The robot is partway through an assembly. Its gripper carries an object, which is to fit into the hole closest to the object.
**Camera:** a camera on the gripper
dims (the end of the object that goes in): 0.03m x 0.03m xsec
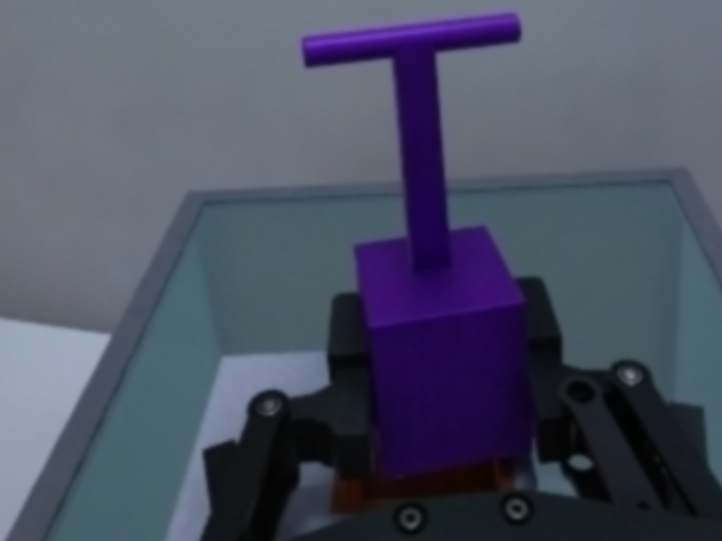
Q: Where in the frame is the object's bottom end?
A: (444, 412)
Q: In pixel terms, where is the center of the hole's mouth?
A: (422, 431)
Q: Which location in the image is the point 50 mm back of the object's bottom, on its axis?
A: (426, 198)
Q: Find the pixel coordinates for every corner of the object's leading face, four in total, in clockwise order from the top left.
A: (367, 377), (493, 355), (533, 453), (383, 481)
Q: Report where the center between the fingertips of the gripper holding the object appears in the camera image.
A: (440, 327)
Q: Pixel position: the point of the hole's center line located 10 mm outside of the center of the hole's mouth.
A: (419, 395)
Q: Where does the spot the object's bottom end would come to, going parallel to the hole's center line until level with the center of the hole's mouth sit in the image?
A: (445, 428)
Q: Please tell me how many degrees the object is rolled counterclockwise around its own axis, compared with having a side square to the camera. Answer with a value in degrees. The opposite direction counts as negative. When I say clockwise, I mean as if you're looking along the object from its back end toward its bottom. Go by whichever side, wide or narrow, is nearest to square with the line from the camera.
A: 8
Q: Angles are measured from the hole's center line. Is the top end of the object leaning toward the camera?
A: No
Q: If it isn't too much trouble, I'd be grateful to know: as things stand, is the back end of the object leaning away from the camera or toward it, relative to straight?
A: Away
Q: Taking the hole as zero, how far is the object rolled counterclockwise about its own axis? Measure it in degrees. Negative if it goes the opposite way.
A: 10
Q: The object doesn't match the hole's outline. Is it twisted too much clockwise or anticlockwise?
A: anticlockwise
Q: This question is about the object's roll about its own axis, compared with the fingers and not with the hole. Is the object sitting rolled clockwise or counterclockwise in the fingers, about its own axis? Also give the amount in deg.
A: Counterclockwise, 7 degrees
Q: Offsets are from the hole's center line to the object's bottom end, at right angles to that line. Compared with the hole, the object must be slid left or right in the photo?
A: Left
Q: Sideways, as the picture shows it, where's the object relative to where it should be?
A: Too far right
